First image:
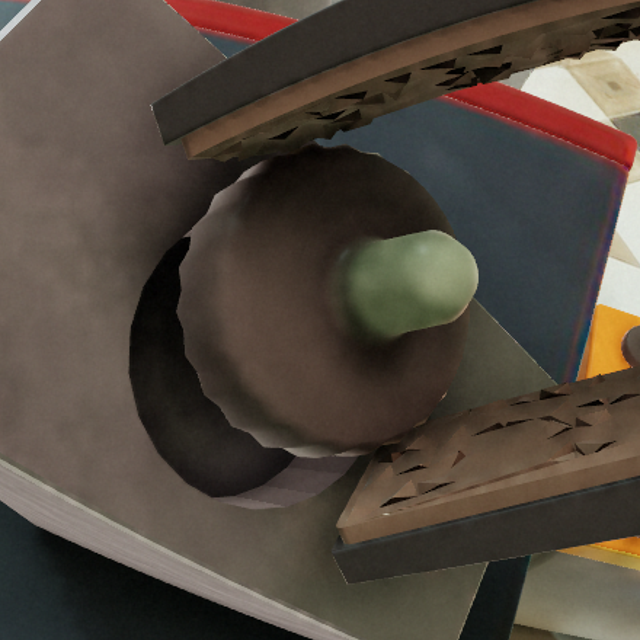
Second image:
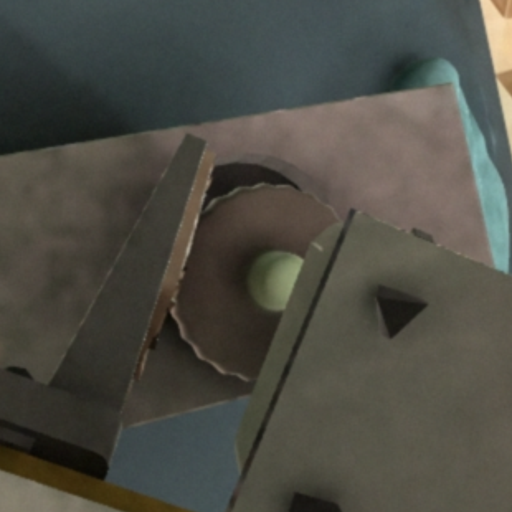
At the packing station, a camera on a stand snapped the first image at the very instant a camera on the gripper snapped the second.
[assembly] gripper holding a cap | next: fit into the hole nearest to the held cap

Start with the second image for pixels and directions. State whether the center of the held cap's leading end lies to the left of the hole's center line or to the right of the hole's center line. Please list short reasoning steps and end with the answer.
Leading end at [262, 279], hole at [250, 246]
Gap along the axis ≈ 4.4 mm
Pushed straight in, it lands at [258, 279]
Its miss has a component of 9.7 px right
Scale that way ≈ 5.08 px/mm
Offset = 9.7 / 5.08 = 1.9 mm
=> Right
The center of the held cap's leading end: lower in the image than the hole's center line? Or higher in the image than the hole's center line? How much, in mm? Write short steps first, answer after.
Leading end at [262, 279], hole at [250, 246]
Gap along the axis ≈ 4.4 mm
Pushed straight in, it lands at [258, 279]
Its miss has a component of 33.4 px toward the bottom of the picture
Scale that way ≈ 5.24 px/mm
Offset = 33.4 / 5.24 = 6.4 mm
=> Lower, 6.4 mm
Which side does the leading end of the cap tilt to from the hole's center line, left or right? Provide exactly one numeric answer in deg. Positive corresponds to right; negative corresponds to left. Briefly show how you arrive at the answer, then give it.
Leading end at [262, 279]
20 mm back along its center line: [282, 280]
If it were straight, that would be at [281, 279]
The difference has a component of 1.0 px right
At about 5.78 px/mm, that's 1.0 / 5.78 = 0.2 mm
Its rear end leans asin(0.2 / 20) = 1° that way, so its leading end points left
=> -1
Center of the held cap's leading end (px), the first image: [312, 305]
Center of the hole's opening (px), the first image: [271, 356]
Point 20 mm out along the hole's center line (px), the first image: [371, 344]
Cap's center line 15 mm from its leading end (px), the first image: [392, 286]
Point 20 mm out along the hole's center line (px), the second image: [267, 242]
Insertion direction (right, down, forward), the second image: [-0.27, 0.24, 0.93]
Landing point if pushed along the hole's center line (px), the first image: [293, 309]
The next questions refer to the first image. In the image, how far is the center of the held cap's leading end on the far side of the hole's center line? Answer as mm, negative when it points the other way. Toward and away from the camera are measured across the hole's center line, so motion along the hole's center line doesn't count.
4.1
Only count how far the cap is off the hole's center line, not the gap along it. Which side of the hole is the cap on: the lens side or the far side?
the far side
